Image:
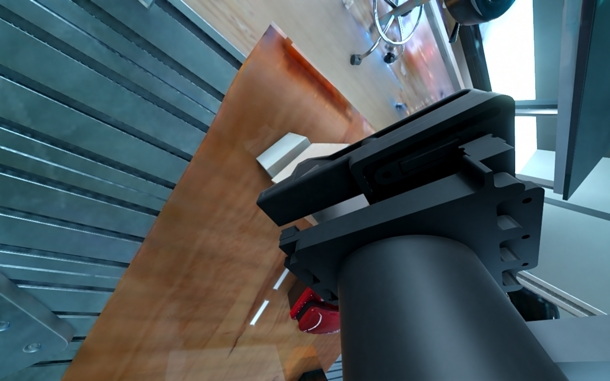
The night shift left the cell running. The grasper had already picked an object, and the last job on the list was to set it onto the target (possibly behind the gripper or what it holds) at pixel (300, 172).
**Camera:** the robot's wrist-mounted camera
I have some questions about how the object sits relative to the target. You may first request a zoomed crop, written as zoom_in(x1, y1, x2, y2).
zoom_in(240, 110, 360, 230)
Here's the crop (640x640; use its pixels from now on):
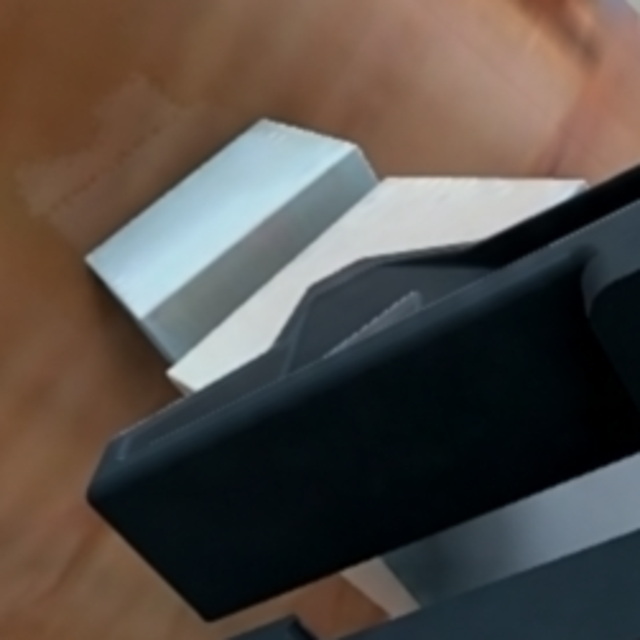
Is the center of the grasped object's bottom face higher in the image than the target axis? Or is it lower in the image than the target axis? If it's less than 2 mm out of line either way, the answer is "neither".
lower
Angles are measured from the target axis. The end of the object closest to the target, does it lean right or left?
It leans left.
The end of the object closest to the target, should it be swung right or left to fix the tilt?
It should be swung right.
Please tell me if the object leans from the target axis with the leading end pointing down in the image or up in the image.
down
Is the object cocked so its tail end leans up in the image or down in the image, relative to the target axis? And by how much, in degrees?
8 deg up
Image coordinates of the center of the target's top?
(321, 333)
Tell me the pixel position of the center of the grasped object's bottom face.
(361, 382)
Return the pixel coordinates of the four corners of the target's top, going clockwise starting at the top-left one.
(136, 318), (357, 142), (477, 346), (289, 504)
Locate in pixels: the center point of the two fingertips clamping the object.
(429, 401)
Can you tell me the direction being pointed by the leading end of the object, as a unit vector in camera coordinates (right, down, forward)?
[-0.44, -0.23, 0.87]
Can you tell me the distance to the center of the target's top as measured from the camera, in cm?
22.3 cm
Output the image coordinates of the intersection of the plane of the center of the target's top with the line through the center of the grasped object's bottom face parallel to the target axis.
(318, 350)
